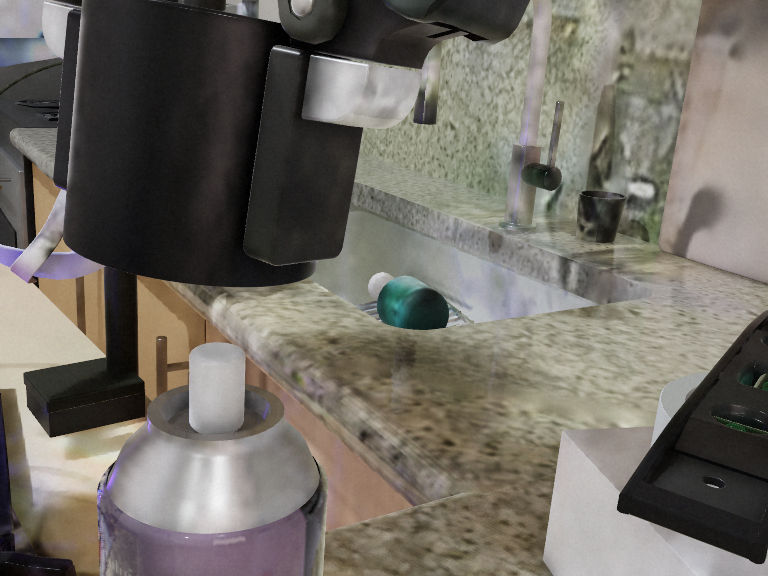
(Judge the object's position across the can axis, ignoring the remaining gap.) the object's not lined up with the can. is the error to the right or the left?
to the left

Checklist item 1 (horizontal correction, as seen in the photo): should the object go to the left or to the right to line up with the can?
Right

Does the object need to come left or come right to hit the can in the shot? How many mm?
Right, 5 mm

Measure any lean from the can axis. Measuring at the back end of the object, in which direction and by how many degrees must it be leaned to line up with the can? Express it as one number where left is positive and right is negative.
+7°

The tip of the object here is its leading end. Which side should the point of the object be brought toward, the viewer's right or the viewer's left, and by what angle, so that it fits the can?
The viewer's right, 7°

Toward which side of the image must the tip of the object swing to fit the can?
Right
